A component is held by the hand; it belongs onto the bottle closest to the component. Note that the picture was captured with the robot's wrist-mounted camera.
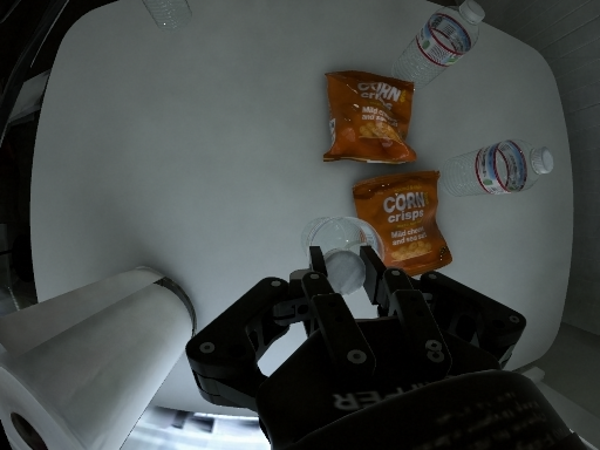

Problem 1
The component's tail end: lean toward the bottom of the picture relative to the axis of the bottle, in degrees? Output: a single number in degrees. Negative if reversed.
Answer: -1
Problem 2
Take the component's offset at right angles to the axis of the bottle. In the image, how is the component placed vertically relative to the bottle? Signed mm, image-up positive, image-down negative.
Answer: -1 mm
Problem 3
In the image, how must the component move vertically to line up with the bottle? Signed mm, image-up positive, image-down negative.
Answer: +1 mm
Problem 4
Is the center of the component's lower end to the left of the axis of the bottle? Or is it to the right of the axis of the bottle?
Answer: left
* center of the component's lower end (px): (339, 269)
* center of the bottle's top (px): (359, 260)
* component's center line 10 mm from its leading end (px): (342, 272)
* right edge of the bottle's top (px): (377, 259)
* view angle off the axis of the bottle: 19°
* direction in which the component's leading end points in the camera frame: [-0.03, -0.02, 1.00]
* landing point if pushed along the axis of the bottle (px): (332, 262)
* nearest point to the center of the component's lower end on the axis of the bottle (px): (370, 266)
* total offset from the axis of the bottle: 21 mm
